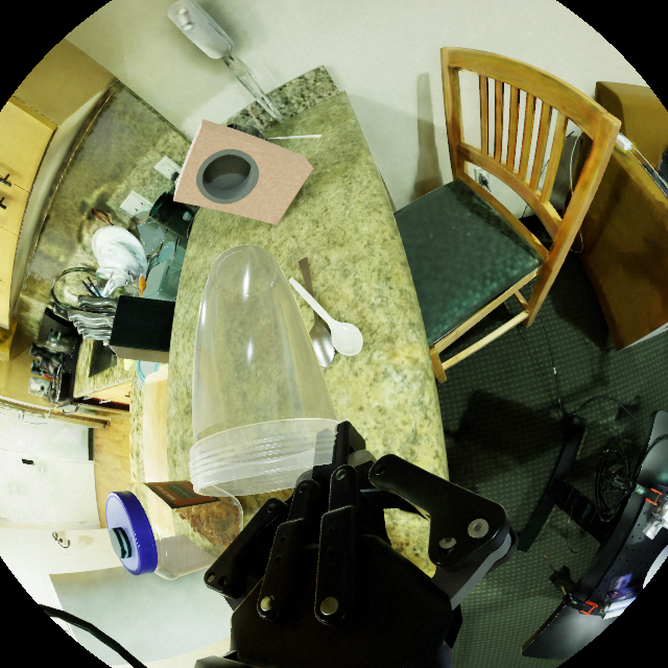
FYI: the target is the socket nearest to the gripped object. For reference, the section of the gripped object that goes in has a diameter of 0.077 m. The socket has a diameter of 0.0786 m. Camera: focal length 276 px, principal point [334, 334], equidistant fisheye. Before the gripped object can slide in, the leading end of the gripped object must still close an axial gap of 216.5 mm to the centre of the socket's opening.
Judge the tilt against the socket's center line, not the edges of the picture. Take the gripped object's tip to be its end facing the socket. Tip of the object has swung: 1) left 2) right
2
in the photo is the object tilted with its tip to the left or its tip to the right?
right
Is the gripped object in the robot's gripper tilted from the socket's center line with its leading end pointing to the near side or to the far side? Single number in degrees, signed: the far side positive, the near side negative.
5.7
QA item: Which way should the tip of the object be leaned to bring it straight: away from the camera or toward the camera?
The tip should be leaned 5.7° toward the camera.
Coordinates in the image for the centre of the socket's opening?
[227, 177]
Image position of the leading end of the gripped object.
[244, 271]
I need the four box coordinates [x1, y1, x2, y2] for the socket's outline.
[202, 154, 253, 199]
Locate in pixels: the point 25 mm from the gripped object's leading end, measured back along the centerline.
[246, 289]
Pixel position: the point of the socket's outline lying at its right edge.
[253, 173]
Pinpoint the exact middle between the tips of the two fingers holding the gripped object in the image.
[341, 436]
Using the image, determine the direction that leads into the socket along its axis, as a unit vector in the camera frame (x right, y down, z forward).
[-0.34, -0.83, 0.45]
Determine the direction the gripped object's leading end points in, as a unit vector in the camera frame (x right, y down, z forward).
[-0.27, -0.79, 0.55]
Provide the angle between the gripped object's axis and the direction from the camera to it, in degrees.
39.9
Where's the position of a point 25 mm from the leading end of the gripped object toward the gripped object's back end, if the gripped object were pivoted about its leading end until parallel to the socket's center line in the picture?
[248, 290]
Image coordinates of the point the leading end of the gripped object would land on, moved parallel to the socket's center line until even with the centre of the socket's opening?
[227, 175]
